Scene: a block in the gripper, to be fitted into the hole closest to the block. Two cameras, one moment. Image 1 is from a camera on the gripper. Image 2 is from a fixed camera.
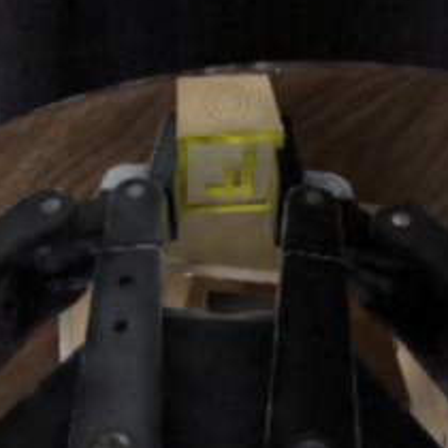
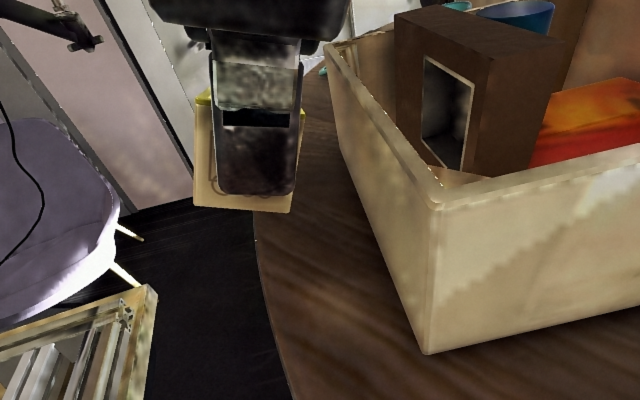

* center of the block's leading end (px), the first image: (223, 176)
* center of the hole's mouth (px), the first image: (245, 322)
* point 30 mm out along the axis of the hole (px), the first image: (248, 244)
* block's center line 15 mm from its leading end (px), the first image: (223, 140)
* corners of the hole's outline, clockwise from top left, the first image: (207, 290), (290, 298), (291, 361), (191, 349)
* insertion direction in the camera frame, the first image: [-0.03, 0.98, 0.20]
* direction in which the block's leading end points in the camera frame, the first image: [0.00, 0.82, 0.57]
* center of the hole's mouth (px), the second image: (441, 118)
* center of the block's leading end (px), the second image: (292, 153)
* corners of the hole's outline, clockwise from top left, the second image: (425, 58), (471, 87), (458, 180), (421, 138)
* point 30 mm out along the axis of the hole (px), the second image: (362, 137)
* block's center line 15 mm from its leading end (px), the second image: (246, 147)
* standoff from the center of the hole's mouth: 5.6 cm
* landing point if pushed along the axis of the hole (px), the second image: (455, 113)
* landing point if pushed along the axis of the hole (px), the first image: (218, 329)

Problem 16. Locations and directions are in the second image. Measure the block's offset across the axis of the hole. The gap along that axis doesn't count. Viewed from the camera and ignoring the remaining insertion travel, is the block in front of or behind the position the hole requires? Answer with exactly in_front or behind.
in_front

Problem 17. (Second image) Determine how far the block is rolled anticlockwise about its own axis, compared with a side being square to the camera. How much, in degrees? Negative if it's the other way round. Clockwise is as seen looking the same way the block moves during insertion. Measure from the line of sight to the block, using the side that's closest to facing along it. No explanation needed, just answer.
-16.8

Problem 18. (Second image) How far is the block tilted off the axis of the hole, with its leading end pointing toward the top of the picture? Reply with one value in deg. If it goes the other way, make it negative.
-20.7

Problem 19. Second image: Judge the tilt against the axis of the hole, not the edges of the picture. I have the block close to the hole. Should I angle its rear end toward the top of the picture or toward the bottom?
Bottom

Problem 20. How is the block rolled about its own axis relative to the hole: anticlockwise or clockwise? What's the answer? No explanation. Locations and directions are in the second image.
anticlockwise

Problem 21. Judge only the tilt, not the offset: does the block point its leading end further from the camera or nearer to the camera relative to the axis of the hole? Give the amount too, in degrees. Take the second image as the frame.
10.8° further

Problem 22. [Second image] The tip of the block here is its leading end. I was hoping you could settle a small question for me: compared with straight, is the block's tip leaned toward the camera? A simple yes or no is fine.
No
